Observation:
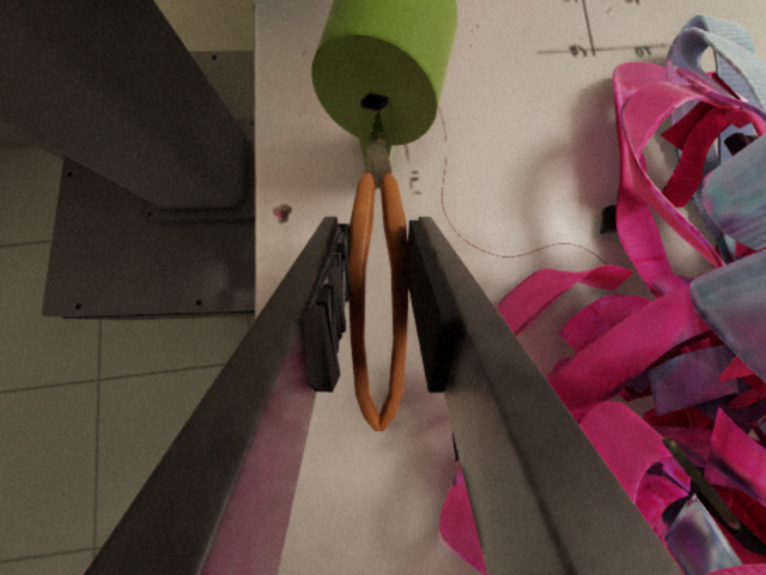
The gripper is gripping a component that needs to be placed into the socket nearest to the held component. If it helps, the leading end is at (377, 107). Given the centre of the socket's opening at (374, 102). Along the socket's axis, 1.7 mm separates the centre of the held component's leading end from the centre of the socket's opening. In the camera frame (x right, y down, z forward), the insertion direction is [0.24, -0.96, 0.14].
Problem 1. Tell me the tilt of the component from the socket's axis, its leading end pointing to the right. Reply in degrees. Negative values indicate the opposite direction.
-14
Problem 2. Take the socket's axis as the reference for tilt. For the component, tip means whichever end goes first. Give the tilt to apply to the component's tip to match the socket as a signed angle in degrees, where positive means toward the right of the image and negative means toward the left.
+14°
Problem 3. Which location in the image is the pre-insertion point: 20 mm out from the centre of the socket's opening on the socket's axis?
(359, 152)
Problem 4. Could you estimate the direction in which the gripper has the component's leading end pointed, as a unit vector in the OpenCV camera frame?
[-0.01, -0.99, 0.14]
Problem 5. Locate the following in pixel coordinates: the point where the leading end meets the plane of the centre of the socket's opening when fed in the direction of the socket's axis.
(378, 103)
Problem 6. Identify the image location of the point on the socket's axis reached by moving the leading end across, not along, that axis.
(373, 106)
